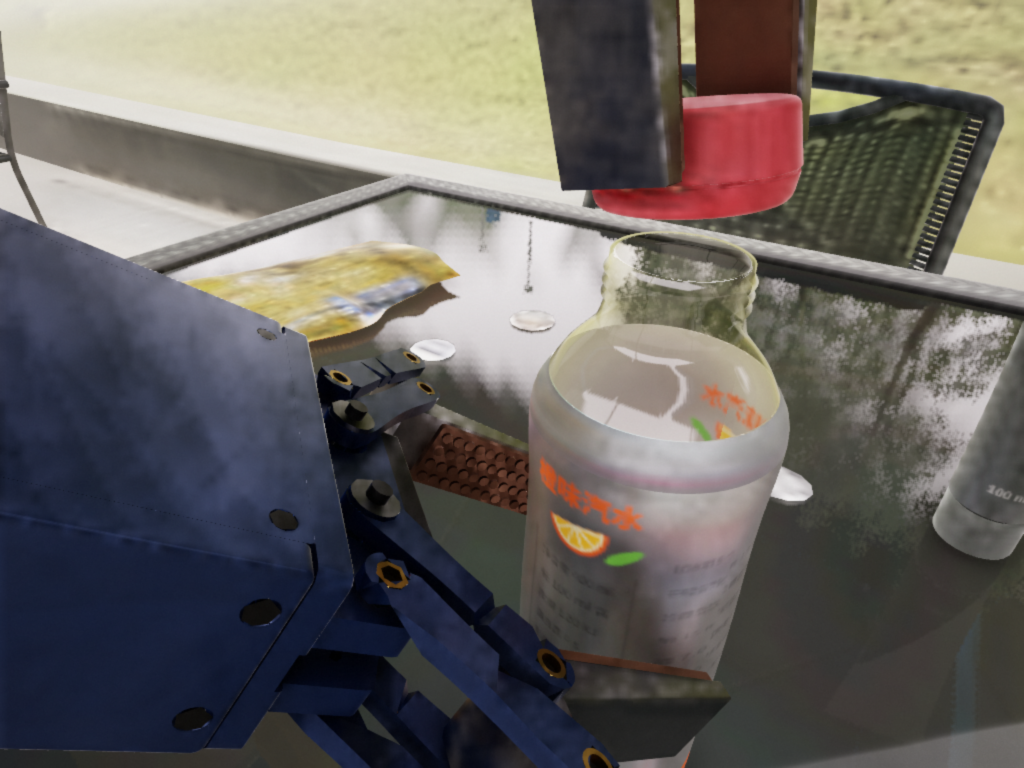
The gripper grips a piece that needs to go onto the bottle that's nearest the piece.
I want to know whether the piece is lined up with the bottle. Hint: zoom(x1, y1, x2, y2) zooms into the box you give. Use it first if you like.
zoom(550, 20, 860, 330)
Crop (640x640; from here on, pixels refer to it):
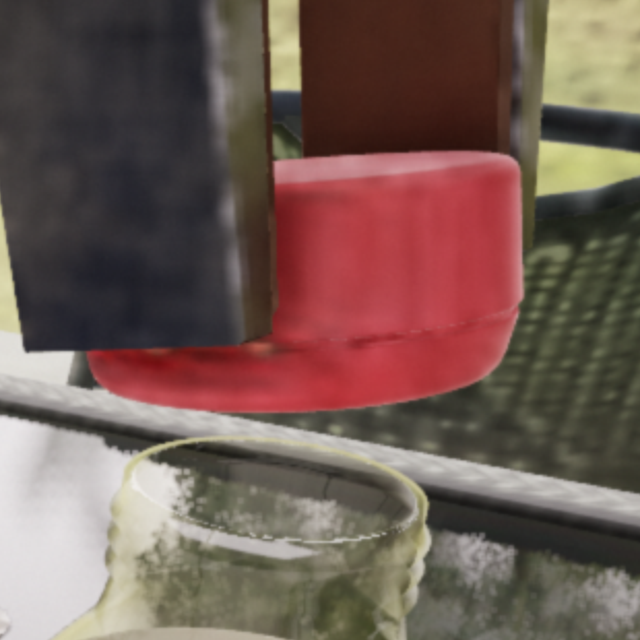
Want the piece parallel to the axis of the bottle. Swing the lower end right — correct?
no
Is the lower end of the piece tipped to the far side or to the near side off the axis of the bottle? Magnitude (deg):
4° to the near side
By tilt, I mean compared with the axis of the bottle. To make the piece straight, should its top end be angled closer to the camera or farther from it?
It should be angled closer to the camera.
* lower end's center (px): (289, 373)
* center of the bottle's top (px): (272, 484)
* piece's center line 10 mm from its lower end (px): (293, 262)
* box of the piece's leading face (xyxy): [92, 338, 501, 417]
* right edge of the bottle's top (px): (430, 503)
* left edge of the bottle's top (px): (123, 466)
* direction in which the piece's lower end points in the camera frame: [0.08, 0.90, 0.43]
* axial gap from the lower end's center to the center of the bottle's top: 11.0 mm
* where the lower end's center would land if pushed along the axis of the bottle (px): (270, 484)
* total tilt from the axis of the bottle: 9°
